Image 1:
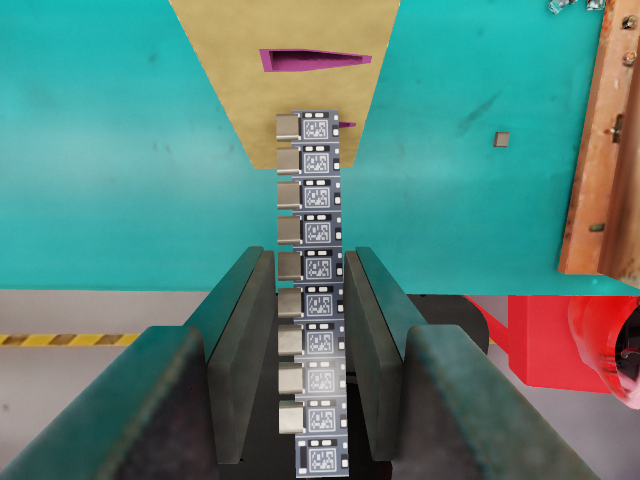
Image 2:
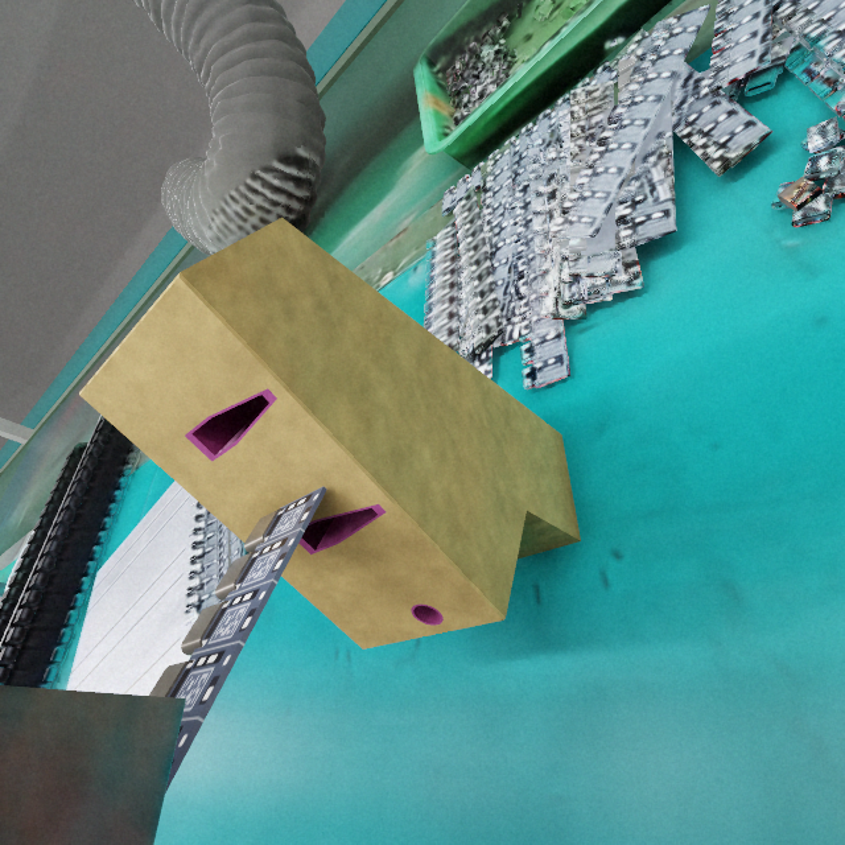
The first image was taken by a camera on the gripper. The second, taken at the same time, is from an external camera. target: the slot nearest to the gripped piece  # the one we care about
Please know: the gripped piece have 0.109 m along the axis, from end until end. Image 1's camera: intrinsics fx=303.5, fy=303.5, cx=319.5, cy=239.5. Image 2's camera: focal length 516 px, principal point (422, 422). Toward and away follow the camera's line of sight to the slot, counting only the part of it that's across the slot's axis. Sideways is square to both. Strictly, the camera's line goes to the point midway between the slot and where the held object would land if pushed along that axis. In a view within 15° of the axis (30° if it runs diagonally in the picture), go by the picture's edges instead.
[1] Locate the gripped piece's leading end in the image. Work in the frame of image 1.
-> (307, 110)
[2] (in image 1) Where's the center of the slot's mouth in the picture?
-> (316, 125)
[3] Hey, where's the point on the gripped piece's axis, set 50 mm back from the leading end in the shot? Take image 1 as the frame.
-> (312, 268)
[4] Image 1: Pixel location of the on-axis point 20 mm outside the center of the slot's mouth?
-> (318, 179)
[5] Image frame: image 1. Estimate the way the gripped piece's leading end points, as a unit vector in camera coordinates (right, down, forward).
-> [-0.04, -1.00, 0.09]
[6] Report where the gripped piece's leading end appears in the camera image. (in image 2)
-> (296, 502)
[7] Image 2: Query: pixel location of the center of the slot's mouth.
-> (338, 527)
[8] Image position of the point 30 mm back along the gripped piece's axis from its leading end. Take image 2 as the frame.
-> (219, 636)
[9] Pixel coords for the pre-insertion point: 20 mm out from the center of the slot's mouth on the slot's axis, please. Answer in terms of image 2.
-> (292, 607)
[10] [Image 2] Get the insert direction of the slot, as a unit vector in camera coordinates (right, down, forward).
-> [0.29, -0.57, 0.77]
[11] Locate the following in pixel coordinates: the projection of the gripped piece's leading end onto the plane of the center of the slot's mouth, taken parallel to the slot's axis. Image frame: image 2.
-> (297, 500)
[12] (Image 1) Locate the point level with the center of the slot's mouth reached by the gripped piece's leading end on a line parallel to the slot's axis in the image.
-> (307, 109)
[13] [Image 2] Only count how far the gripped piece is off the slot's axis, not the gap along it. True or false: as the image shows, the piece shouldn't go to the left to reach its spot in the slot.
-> True
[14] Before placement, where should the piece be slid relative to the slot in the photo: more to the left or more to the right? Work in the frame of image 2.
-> It should be slid more to the right.
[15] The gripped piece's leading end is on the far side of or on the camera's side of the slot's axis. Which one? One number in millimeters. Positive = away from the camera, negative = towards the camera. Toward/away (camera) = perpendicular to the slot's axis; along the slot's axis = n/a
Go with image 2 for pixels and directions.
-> -0.9
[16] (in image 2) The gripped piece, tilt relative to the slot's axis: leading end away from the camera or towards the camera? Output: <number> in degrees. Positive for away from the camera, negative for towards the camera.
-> -1
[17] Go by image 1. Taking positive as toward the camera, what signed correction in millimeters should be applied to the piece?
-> -9.8 mm
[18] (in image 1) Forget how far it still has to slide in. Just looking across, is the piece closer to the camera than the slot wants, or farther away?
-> closer
